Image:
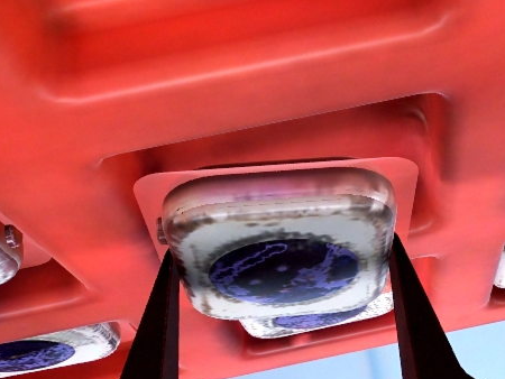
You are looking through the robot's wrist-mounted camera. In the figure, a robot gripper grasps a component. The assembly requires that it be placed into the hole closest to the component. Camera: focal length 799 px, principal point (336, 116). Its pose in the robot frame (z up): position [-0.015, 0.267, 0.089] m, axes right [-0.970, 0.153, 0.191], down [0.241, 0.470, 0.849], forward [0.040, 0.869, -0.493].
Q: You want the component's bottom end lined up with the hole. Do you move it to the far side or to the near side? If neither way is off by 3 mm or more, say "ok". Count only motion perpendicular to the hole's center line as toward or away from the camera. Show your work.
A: Leading end at (282, 222), hole at (293, 200)
Gap along the axis ≈ 3.8 mm
Pushed straight in, it lands at (279, 203)
Its miss has a component of 0.5 px to the far side
Scale that way ≈ 2.25 px/mm
Offset = 0.5 / 2.25 = 0.2 mm
So: ok

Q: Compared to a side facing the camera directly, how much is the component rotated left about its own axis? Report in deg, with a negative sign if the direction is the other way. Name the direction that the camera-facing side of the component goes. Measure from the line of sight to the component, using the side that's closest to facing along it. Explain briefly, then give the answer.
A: Across its leading end, its midline runs from (173, 230) to (389, 214)
Square to the camera, that would run from (173, 229) to (389, 216)
So it's rolled about 1° left
So: 1

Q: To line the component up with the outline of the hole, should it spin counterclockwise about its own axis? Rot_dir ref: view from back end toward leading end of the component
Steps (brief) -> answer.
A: Across its leading end, its midline runs from (173, 230) to (389, 214)
Matched to the hole, that would run from (176, 235) to (390, 209)
So it's rolled about 6° clockwise
So: Yes

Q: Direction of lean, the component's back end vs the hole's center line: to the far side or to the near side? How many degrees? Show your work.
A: Leading end at (282, 222)
10 mm back along its center line: (285, 273)
If it were straight, that would be at (291, 275)
The difference has a component of 2.0 px to the near side
At about 1.92 px/mm, that's 2.0 / 1.92 = 1.0 mm
Its back end leans asin(1.0 / 10) = 6° that way, so its leading end points to the far side
So: 6° to the near side

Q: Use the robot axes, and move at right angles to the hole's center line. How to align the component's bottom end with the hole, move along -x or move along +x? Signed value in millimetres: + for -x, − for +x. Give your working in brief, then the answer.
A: Move right ≈ 2.6 mm, along [-0.99, 0.14, 0.00]
Move to the far side ≈ -0.2 mm, along [0.14, 0.99, 0.00]
x: 2.6 × -0.99 + -0.2 × 0.14 = -2.6 mm
So: 2.6

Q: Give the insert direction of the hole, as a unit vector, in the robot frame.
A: [0.00, 0.00, -1.00]

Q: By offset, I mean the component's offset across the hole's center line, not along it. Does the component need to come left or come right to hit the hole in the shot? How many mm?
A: Right, 2.6 mm

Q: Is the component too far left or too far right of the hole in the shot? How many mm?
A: Left, 2.6 mm

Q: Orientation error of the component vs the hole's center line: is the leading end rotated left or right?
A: Right

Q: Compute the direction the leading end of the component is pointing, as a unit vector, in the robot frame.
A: [-0.09, 0.12, -0.99]

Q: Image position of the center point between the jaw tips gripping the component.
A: (283, 242)

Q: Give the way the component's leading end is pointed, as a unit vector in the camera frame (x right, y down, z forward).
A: [-0.09, -0.81, 0.59]

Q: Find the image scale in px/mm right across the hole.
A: 5.5

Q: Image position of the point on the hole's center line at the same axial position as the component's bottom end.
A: (296, 219)
